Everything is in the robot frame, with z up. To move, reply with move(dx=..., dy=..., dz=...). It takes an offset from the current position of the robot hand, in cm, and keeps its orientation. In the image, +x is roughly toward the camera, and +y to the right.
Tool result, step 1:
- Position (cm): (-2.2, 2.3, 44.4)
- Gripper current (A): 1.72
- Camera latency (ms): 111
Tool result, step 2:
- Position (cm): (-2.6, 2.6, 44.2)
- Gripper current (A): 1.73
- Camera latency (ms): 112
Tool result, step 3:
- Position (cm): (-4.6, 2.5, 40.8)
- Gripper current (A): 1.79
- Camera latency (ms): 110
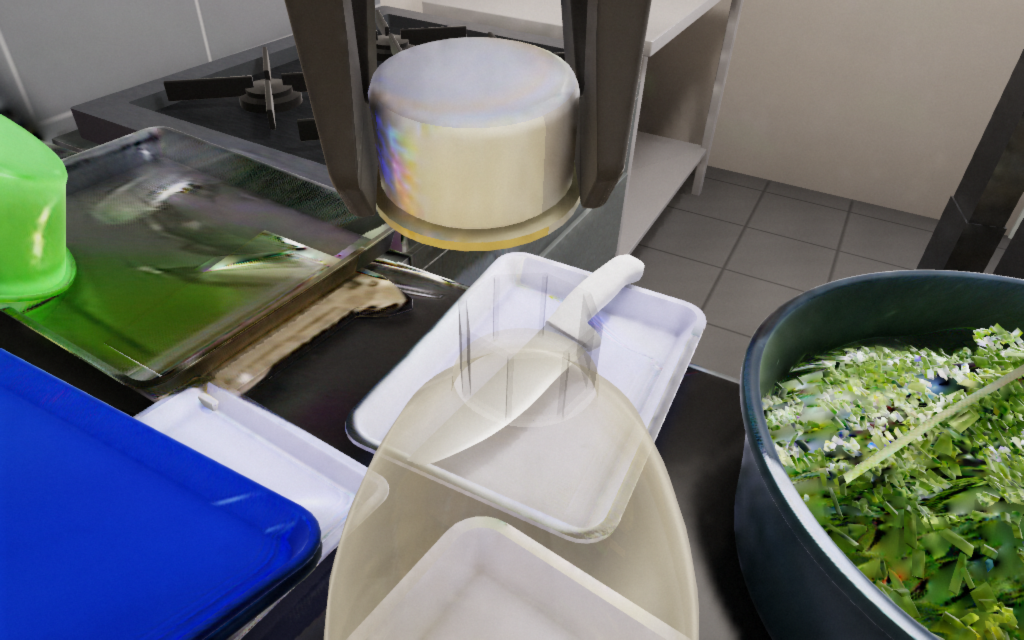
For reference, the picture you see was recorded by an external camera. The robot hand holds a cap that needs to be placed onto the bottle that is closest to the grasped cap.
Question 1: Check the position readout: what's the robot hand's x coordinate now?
-4.6

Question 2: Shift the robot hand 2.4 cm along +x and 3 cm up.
move(dx=2.4, dy=0.0, dz=3.0)
